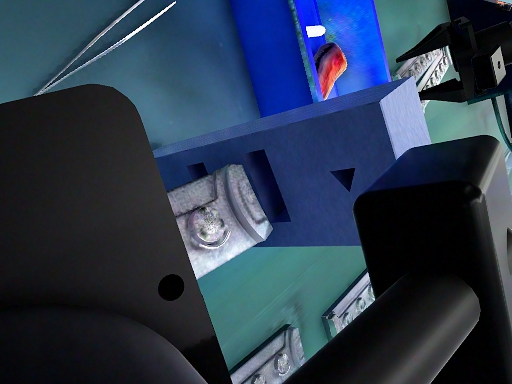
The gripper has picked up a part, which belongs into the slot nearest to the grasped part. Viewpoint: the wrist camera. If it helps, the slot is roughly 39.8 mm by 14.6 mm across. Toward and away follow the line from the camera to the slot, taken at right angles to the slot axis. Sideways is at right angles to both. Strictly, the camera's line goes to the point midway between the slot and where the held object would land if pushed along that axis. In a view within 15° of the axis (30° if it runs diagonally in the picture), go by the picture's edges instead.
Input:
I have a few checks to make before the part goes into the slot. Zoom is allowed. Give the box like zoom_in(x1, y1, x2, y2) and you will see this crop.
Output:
zoom_in(150, 130, 310, 290)
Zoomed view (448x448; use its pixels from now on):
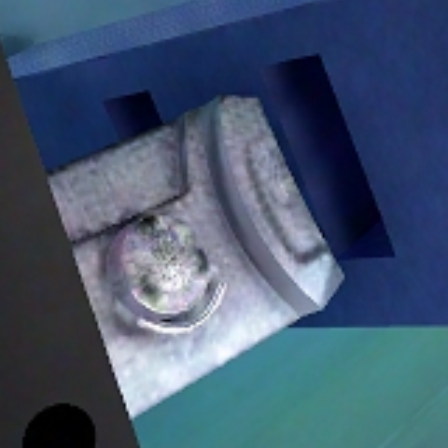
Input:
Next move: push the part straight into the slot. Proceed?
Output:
Not yet. Swing the part's rear end 9 deg down in the image and 5 deg closer to the camera, pivoting on its leading end. Roll it 14 deg clockwise, as seen from its rear end. Then slide it straight in.
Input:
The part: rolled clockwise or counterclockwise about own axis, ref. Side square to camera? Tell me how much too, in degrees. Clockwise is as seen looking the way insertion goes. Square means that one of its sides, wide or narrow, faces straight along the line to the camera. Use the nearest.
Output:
1 deg clockwise
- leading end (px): [279, 197]
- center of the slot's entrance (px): [327, 161]
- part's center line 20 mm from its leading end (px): [191, 241]
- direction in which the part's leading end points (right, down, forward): [0.70, -0.34, 0.63]
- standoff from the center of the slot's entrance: 14.7 mm
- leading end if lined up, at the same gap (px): [280, 198]
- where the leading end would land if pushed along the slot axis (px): [326, 161]
